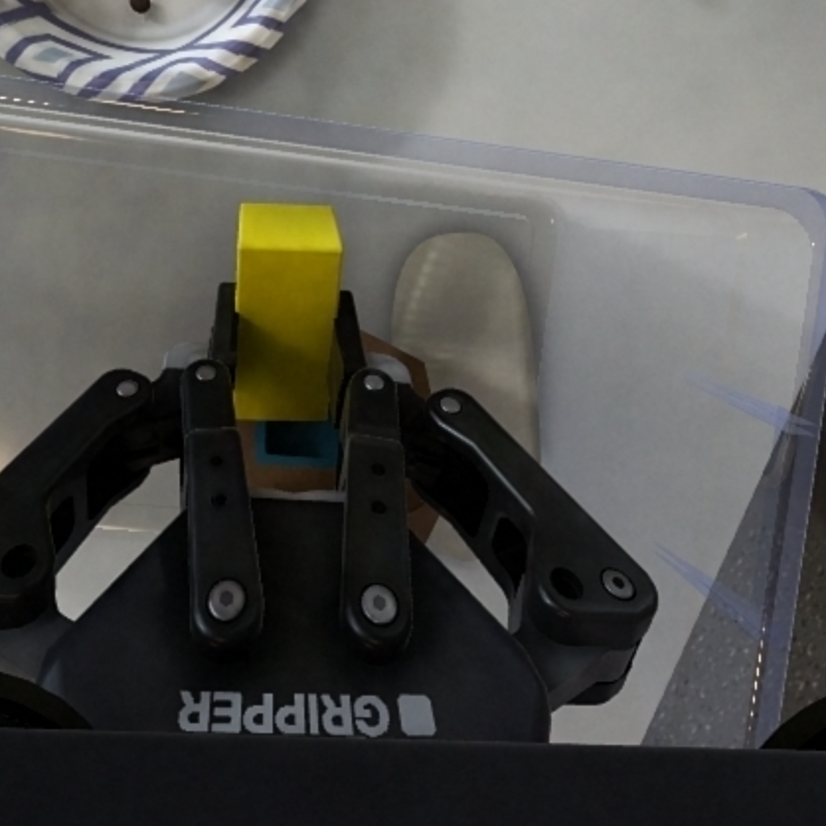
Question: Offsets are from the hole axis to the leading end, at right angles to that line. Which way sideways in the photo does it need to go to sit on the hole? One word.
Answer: right
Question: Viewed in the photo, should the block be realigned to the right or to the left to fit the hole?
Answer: Right
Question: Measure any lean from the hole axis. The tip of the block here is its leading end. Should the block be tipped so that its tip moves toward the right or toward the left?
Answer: Its tip should move toward the left.
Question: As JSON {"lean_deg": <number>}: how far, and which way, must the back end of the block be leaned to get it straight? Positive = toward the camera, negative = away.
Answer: {"lean_deg": 12}
